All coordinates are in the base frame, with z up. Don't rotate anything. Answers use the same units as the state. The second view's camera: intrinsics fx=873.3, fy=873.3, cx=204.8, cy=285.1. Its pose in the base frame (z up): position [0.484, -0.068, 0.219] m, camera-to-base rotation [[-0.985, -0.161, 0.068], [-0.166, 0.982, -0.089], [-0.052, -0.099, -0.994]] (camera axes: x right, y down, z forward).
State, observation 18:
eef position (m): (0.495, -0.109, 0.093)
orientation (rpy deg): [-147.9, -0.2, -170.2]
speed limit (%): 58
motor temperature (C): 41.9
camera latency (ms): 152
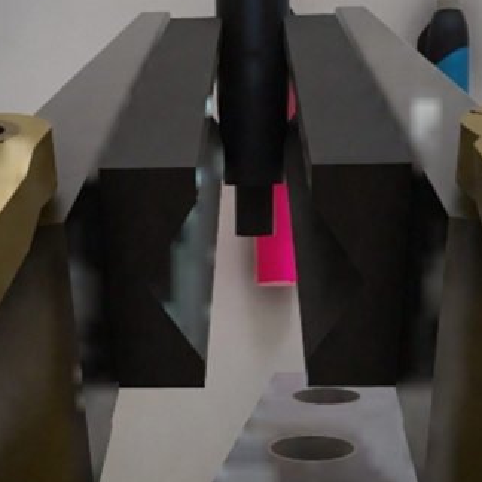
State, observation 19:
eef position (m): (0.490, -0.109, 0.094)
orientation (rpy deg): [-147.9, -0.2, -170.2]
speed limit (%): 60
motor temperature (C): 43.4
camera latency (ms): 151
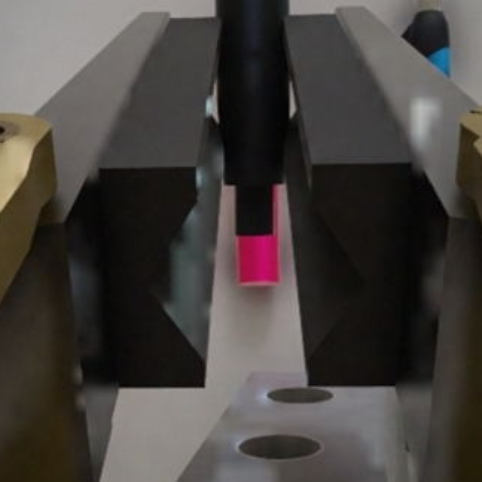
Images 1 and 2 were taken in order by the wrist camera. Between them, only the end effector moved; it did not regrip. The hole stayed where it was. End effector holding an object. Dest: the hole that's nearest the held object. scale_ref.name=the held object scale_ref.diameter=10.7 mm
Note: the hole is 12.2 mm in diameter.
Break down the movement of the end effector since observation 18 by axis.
(-0.005, 0.000, 0.001)
